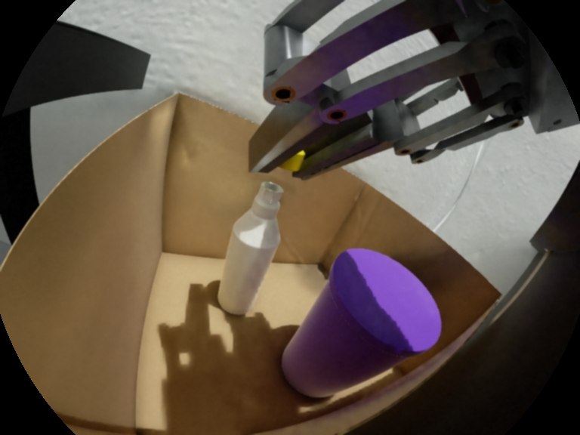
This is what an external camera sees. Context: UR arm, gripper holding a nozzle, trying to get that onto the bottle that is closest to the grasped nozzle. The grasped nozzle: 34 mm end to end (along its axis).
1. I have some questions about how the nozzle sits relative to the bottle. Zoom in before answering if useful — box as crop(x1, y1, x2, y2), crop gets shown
crop(230, 120, 330, 220)
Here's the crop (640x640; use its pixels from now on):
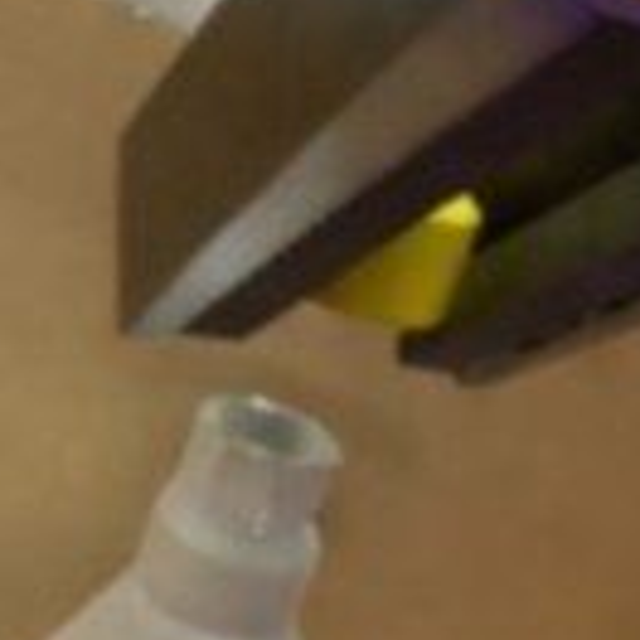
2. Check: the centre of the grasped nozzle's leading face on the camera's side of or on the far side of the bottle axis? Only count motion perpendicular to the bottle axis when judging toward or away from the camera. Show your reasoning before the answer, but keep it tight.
Lower end at (340,286), bottle at (270,429)
Gap along the axis ≈ 17.5 mm
Pushed straight on, it lands at (282,448)
Its miss has a component of 14.7 px towards the camera
Scale that way ≈ 3.62 px/mm
Offset = 14.7 / 3.62 = 4.1 mm
=> camera's side
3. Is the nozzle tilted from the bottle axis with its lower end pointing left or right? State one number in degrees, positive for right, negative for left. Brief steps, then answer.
Lower end at (340,286)
10 mm back along its center line: (377,188)
If it were straight, that would be at (376,188)
The difference has a component of 0.7 px right
At about 10.9 px/mm, that's 0.7 / 10.9 = 0.1 mm
Its rear end leans asin(0.1 / 10) = 1° that way, so its lower end points left
=> -1
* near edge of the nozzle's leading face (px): (331,313)
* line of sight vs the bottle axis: 69°
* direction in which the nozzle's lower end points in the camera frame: [-0.35, 0.82, 0.46]
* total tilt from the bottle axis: 0°
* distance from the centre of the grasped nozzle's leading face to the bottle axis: 4.4 mm
